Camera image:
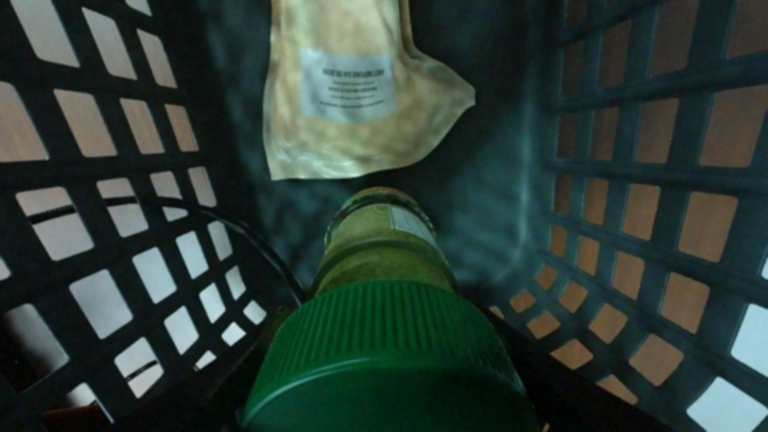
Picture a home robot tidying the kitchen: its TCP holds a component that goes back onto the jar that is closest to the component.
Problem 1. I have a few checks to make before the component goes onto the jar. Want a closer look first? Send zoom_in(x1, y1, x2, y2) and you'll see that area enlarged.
zoom_in(230, 92, 570, 432)
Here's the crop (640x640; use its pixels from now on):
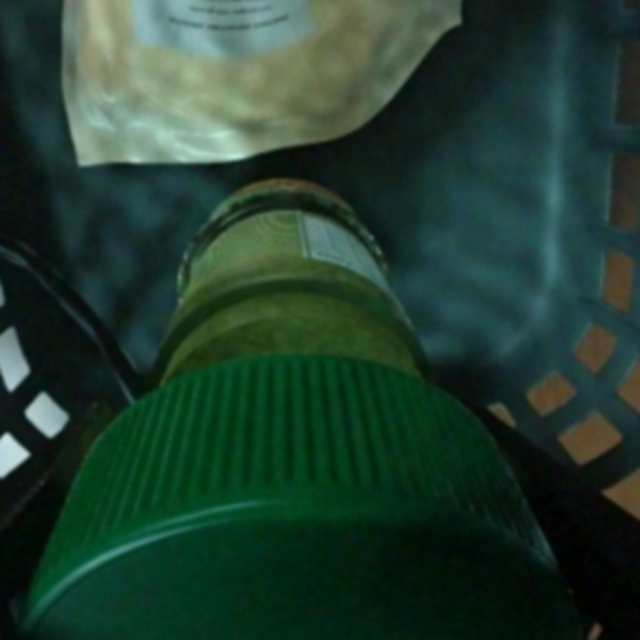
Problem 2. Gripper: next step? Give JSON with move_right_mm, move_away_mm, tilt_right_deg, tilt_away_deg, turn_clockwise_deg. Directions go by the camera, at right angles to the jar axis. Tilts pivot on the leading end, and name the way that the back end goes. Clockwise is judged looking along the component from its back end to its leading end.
{"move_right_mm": 0.3, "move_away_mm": 4.5, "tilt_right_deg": 0, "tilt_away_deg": -6, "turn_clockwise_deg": 0}
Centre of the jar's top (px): (293, 449)
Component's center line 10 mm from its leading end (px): (296, 597)
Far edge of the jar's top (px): (296, 559)
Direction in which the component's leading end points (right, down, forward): [-0.02, -0.39, 0.92]
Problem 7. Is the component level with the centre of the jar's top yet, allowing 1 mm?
No
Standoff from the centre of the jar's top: 21 mm
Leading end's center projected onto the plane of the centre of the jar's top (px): (291, 430)
